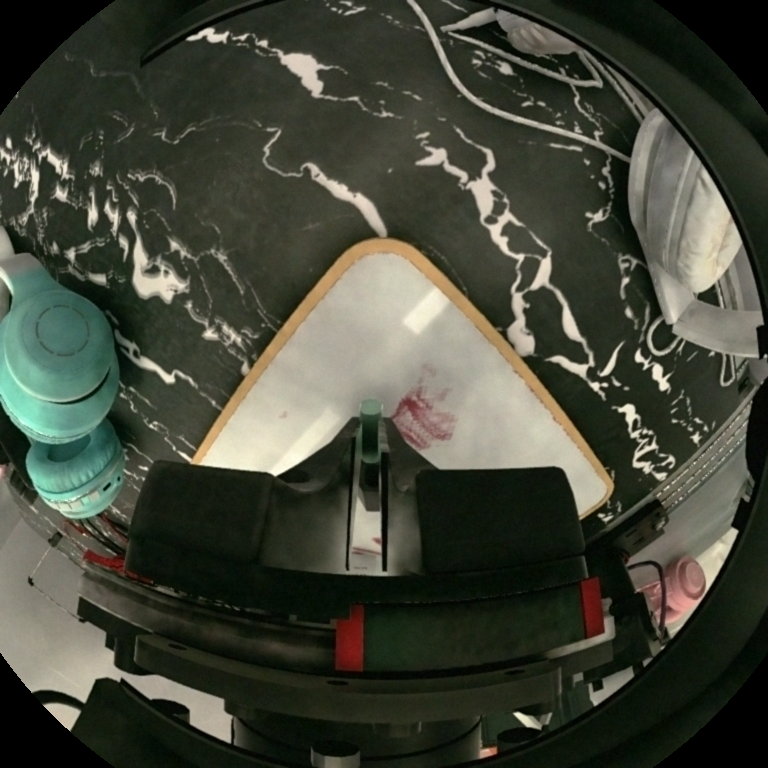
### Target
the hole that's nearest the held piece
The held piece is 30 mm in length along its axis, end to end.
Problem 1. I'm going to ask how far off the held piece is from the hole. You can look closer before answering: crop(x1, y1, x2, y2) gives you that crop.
crop(340, 370, 470, 500)
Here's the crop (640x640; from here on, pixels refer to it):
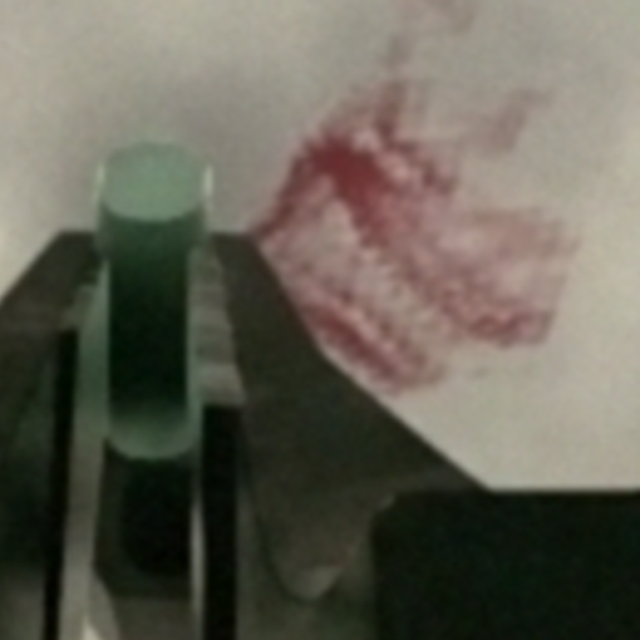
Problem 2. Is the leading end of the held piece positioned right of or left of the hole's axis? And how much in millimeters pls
0.4 mm left
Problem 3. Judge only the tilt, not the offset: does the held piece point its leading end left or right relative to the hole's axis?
Left
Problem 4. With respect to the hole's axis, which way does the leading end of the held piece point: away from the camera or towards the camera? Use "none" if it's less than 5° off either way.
Towards
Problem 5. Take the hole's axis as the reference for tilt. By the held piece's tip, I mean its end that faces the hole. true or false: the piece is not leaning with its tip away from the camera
true
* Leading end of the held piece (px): [152, 418]
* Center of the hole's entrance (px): [168, 518]
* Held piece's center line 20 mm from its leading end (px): [152, 263]
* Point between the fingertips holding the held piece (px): [153, 205]
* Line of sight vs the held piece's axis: 46°
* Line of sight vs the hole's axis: 29°
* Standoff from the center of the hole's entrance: 20.9 mm
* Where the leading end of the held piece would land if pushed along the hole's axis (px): [165, 518]
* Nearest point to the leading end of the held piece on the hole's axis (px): [156, 418]
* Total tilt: 13°
